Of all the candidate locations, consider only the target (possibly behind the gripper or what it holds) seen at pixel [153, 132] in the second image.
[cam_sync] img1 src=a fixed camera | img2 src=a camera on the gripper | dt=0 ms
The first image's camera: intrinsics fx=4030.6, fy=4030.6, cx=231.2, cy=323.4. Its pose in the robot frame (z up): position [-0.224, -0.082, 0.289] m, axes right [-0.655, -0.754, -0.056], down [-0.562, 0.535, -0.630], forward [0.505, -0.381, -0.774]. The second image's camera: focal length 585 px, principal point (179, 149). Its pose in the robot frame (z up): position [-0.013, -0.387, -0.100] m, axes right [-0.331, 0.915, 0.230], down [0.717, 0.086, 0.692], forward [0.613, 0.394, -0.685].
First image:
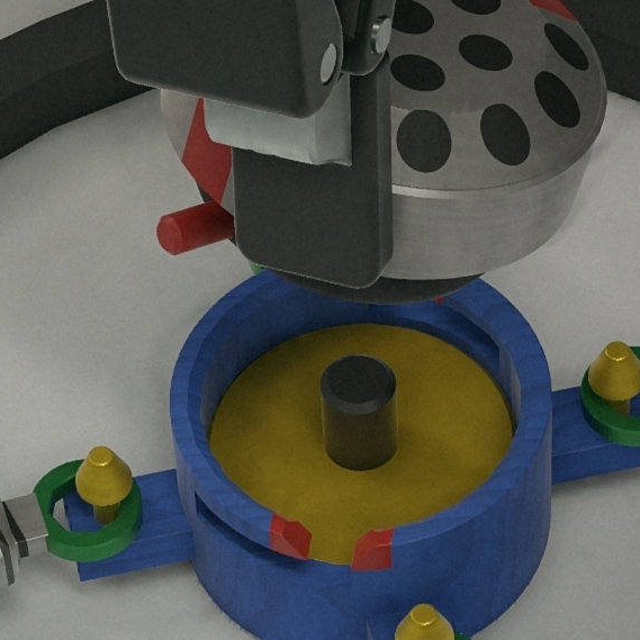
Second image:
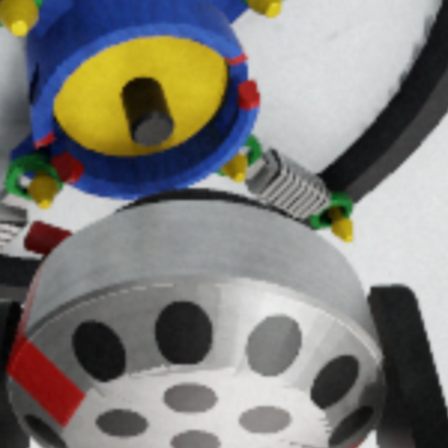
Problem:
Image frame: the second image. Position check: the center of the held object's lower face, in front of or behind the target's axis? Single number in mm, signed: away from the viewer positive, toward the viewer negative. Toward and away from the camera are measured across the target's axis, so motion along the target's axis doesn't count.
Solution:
-0.1
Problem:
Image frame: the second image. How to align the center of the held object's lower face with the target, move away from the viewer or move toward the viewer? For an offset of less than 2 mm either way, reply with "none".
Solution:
none
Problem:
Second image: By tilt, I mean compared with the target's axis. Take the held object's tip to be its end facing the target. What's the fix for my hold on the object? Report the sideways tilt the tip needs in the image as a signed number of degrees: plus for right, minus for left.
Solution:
-12°
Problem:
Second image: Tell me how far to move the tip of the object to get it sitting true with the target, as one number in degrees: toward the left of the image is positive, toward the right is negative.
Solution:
12°
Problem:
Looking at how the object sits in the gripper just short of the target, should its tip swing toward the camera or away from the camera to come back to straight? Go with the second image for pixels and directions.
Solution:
Its tip should swing 12° toward the camera.
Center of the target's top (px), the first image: (358, 379)
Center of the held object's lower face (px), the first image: (349, 197)
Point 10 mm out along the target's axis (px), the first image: (356, 339)
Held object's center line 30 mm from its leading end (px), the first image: (398, 43)
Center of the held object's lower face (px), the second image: (195, 274)
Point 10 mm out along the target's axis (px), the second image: (161, 159)
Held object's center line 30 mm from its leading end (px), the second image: (195, 412)
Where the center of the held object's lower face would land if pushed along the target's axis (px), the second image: (153, 132)
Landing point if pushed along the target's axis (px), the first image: (359, 379)
